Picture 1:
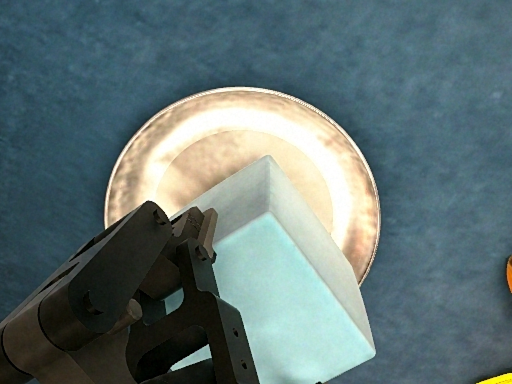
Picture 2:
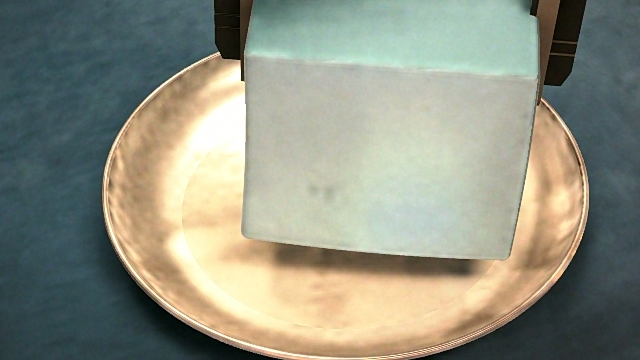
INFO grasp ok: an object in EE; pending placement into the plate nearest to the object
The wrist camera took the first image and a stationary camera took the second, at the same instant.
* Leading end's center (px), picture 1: (252, 246)
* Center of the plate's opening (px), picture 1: (241, 228)
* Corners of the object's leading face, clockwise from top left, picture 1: (151, 226), (269, 149), (351, 266), (238, 330)
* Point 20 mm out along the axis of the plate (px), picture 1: (239, 244)
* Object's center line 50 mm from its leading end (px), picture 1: (246, 305)
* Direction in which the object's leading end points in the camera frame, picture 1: [0.04, -0.35, 0.94]
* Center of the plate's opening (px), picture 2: (344, 175)
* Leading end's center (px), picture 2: (378, 163)
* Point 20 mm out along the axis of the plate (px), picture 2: (344, 122)
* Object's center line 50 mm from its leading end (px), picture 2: (389, 27)
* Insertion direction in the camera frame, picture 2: [0.01, 0.73, 0.68]
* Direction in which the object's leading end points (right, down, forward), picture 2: [-0.03, 0.69, 0.72]
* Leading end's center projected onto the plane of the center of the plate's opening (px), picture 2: (378, 177)
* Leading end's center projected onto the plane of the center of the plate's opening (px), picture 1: (252, 242)
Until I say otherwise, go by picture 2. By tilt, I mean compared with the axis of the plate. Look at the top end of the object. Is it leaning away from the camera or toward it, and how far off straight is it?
Toward the camera, 3 degrees
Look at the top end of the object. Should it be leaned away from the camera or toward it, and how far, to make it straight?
Away from the camera, 3 degrees
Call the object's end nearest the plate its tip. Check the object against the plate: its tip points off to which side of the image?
Left
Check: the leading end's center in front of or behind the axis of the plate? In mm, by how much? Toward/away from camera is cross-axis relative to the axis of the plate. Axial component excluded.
0 mm
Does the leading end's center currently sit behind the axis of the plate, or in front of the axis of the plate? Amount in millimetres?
0 mm
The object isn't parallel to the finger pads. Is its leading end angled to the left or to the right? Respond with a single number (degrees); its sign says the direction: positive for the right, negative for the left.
+1
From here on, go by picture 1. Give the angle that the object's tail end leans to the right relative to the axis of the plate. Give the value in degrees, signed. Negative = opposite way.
-1
